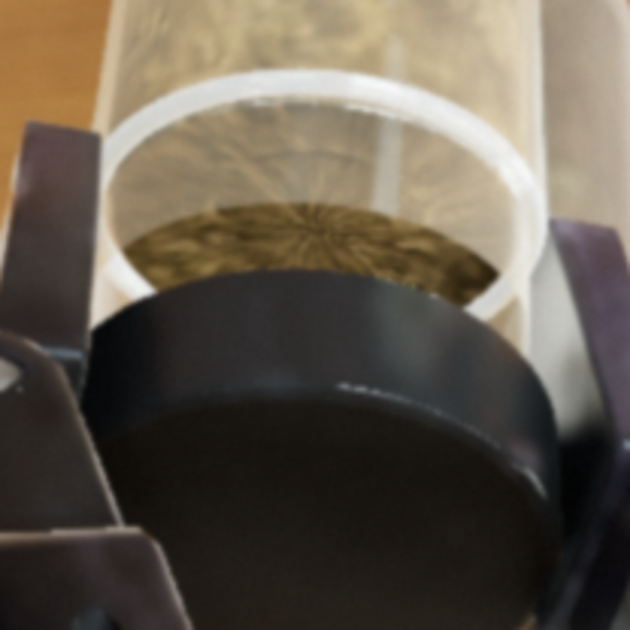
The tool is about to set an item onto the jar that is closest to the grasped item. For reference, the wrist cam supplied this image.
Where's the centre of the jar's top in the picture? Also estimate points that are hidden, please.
(313, 242)

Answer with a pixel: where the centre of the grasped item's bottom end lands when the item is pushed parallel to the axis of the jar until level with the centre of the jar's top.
(313, 255)

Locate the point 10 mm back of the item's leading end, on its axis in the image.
(296, 536)

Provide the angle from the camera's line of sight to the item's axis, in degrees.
51.0 degrees

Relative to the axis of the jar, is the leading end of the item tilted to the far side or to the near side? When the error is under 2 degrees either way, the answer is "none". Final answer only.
far side

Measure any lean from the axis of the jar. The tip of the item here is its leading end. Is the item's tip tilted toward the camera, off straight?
No.

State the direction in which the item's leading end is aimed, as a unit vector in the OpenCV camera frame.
[0.00, -0.71, 0.70]

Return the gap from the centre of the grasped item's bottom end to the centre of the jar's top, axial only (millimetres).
20.3 mm

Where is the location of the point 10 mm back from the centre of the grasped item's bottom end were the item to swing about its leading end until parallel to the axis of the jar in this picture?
(294, 546)

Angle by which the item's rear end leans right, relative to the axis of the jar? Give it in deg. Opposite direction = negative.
0.5

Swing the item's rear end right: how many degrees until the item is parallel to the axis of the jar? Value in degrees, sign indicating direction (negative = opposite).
-0.5

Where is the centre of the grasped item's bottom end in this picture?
(301, 443)

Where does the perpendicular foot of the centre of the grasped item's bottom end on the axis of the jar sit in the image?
(300, 431)

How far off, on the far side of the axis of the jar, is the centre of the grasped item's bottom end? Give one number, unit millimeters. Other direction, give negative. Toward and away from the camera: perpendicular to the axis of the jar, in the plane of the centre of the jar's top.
2.0

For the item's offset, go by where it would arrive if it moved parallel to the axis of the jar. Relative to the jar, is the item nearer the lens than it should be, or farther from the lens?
Farther
